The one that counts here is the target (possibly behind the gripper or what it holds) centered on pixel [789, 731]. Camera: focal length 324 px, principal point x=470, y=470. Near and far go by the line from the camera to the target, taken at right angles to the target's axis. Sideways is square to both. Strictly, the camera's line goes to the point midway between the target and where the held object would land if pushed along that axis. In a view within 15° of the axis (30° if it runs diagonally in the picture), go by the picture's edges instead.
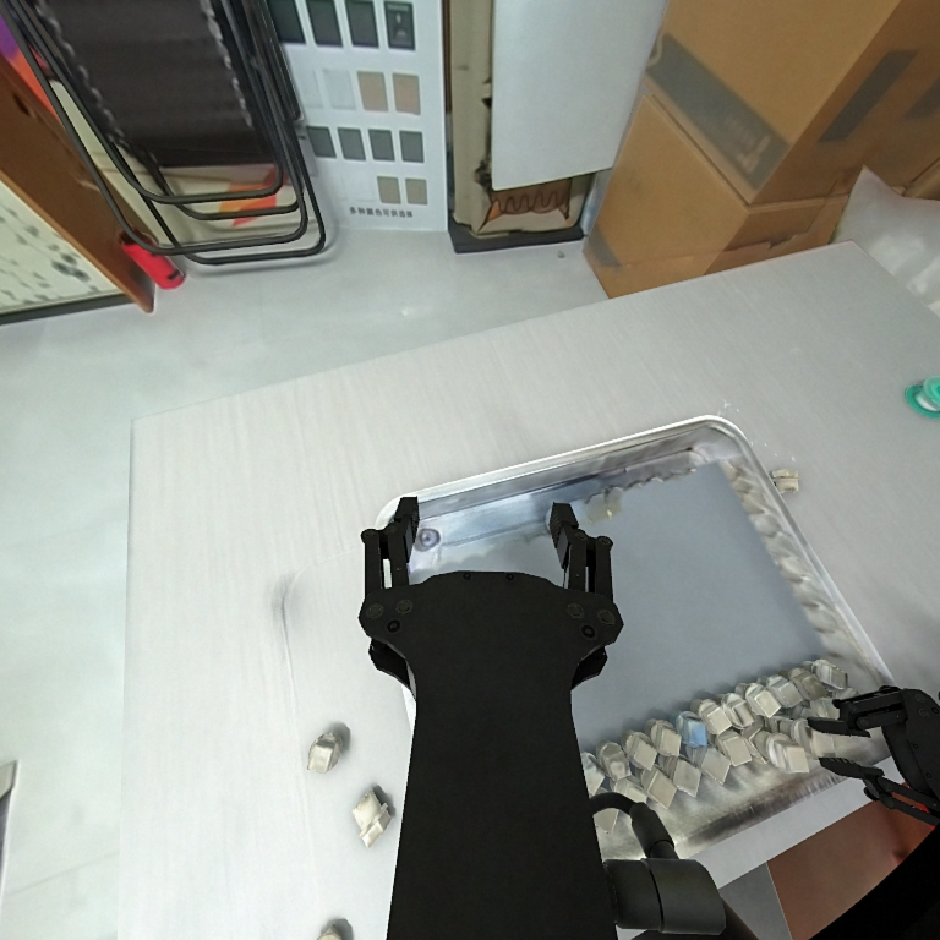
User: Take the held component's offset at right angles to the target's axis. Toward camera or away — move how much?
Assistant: 2.3 mm away from the camera.
